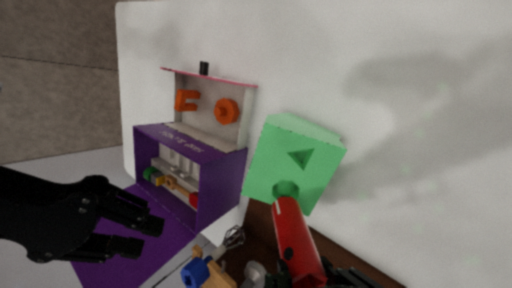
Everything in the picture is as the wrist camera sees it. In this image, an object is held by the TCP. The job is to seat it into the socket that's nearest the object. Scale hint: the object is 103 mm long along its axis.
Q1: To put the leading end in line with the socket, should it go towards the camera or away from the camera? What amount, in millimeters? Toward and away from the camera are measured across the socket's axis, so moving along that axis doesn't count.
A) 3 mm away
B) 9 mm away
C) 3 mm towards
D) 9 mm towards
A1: D
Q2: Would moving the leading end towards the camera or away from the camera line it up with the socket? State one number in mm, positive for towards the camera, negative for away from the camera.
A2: 9
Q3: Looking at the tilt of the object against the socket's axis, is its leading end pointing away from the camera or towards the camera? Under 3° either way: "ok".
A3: Towards
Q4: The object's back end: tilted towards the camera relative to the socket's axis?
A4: No
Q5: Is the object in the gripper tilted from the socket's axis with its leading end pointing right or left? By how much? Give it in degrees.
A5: Left, 10°
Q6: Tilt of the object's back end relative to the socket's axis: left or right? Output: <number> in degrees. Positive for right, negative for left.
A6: 10
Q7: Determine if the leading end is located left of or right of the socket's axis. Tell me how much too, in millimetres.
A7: Left, 5 mm
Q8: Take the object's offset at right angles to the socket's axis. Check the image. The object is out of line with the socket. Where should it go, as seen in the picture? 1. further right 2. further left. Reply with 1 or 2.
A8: 1
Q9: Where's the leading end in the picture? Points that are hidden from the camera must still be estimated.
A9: (282, 198)
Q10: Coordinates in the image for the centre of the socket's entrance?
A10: (285, 191)
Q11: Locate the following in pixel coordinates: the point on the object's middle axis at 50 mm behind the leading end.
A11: (291, 230)
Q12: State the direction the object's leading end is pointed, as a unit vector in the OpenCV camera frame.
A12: [-0.07, -0.44, 0.89]
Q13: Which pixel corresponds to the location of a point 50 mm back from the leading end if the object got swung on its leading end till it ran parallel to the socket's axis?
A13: (283, 228)
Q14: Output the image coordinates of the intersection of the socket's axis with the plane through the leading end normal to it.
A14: (285, 192)
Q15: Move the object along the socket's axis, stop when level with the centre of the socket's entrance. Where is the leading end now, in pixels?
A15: (282, 197)
